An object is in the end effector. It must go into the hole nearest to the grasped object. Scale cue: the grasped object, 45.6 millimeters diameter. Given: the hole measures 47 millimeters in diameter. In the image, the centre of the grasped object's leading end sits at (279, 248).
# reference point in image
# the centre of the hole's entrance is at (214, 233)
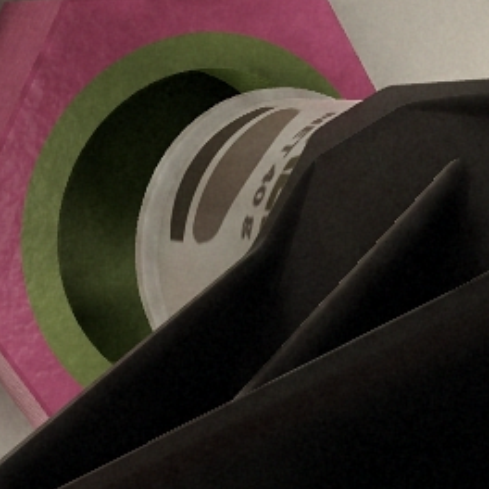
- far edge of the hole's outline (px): (345, 272)
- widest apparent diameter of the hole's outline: 328 px
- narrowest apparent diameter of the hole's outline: 291 px
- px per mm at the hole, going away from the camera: 6.2
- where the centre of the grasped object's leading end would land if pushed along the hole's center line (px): (265, 244)

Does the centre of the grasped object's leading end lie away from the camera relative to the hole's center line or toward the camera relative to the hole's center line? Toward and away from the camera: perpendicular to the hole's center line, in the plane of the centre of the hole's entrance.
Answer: away

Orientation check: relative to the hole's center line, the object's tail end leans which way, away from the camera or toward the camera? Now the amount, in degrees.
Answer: 0°

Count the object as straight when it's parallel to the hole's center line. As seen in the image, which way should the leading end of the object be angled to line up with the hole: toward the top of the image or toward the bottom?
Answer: top

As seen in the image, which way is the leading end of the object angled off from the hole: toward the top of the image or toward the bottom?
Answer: bottom
